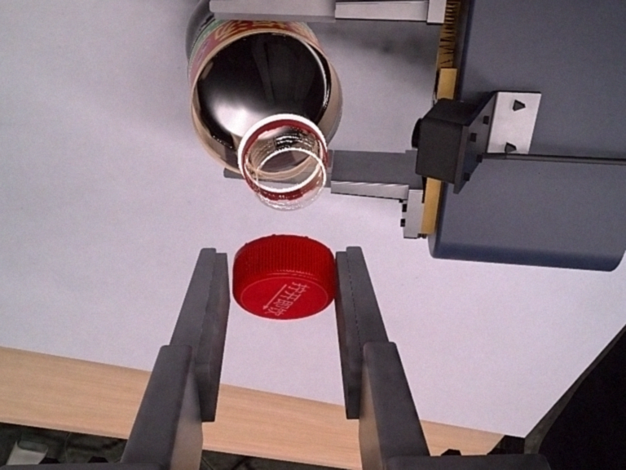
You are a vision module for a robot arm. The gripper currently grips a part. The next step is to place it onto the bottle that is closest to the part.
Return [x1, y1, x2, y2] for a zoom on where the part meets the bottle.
[110, 70, 390, 350]
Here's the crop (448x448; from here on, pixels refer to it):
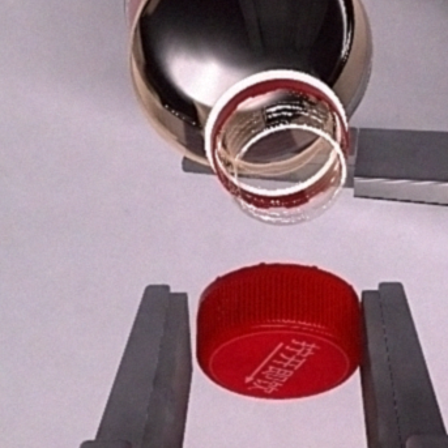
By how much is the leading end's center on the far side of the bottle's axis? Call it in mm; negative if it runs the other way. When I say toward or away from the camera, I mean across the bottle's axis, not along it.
4.5
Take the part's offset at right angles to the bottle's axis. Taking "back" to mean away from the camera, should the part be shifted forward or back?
forward
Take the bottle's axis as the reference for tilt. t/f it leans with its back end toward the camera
false
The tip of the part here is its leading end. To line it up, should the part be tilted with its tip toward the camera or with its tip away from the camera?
Tilt it 19° with its tip away from the camera.
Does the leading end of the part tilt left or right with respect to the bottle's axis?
right
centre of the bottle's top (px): (289, 176)
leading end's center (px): (279, 306)
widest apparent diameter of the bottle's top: 120 px
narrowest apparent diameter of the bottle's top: 102 px
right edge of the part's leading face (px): (360, 299)
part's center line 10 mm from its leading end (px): (279, 353)
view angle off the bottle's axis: 32 deg
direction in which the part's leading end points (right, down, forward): [-0.02, -0.83, 0.56]
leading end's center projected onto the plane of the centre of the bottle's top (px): (254, 204)
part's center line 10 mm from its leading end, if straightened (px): (288, 340)
